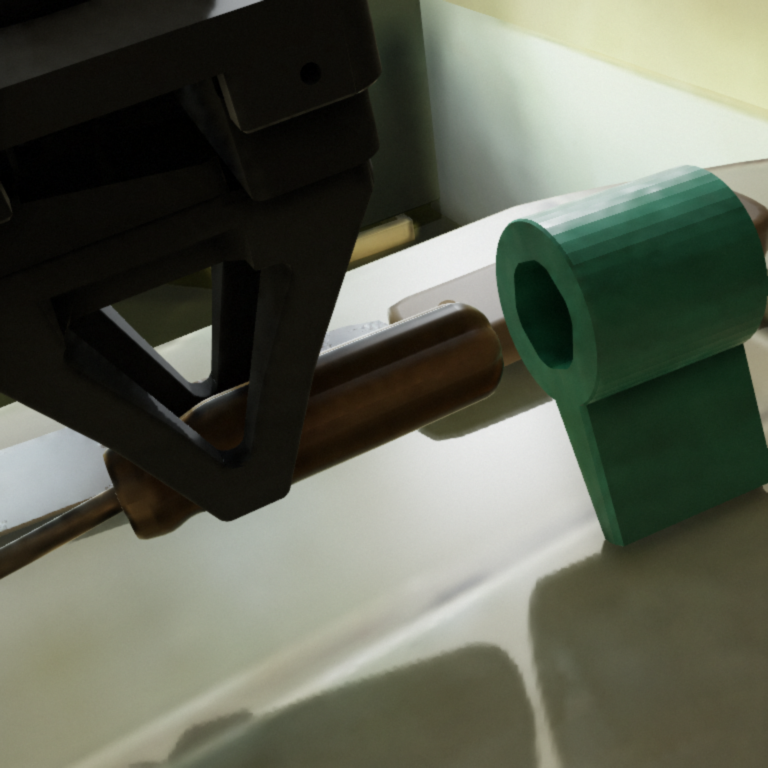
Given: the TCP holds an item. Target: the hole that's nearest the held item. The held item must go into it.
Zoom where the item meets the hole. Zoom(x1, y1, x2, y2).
zoom(300, 150, 700, 550)
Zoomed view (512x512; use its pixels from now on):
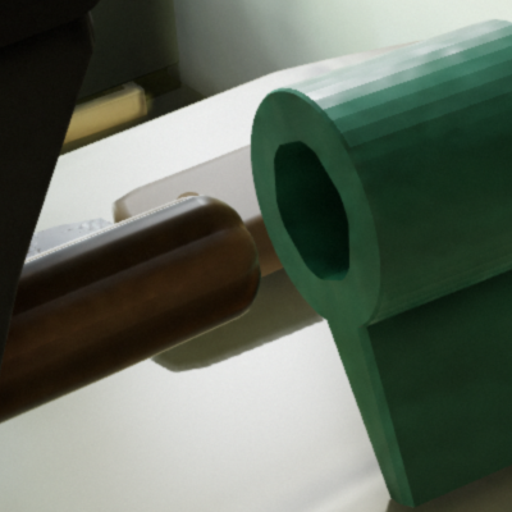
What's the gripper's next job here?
Tilt the item's back end 5 degrees up in the image and 3 degrees toward the camera, pivoting on its leading end. Move the item 4.5 mm toward the camera. Then slide it straight in.
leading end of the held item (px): (247, 239)
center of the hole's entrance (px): (310, 211)
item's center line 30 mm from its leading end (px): (87, 313)
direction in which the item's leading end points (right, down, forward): [0.89, -0.41, 0.19]
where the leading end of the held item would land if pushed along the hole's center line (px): (301, 219)
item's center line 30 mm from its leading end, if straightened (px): (83, 298)
